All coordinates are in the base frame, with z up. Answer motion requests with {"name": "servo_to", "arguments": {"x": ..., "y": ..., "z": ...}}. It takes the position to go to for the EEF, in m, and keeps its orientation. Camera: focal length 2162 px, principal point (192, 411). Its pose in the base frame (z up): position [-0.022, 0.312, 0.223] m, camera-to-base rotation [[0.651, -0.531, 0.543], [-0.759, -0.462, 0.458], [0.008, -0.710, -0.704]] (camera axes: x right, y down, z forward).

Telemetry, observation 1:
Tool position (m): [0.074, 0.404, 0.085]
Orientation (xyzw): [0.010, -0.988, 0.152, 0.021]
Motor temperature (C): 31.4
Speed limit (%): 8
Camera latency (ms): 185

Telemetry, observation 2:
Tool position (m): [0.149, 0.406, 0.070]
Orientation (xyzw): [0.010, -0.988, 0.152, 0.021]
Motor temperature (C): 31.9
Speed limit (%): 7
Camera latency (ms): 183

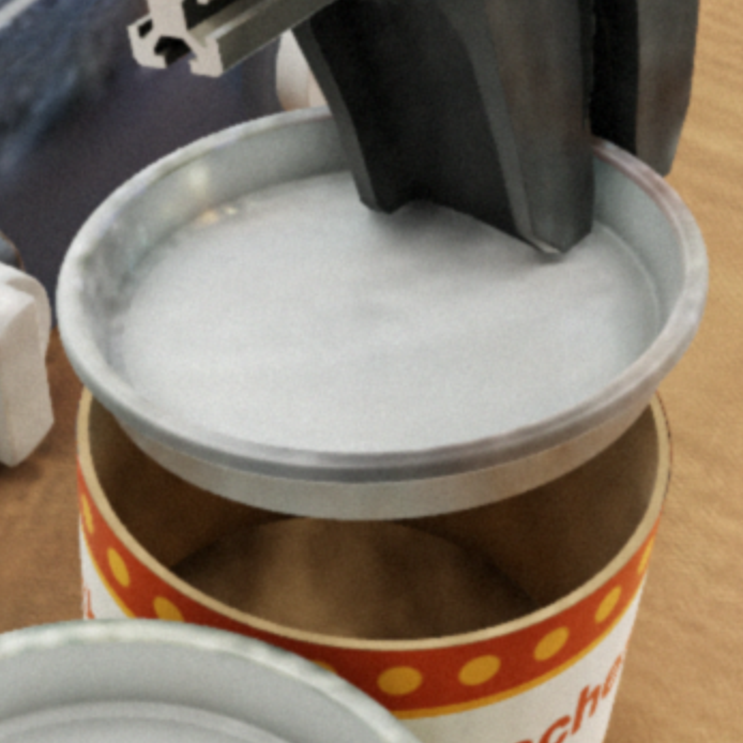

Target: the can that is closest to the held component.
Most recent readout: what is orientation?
[0.010, -0.988, 0.152, 0.021]
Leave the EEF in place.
{"name": "servo_to", "arguments": {"x": 0.149, "y": 0.406, "z": 0.070}}
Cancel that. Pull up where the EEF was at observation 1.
[0.074, 0.404, 0.085]
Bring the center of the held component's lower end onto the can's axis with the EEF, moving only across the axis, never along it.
{"name": "servo_to", "arguments": {"x": 0.150, "y": 0.407, "z": 0.070}}
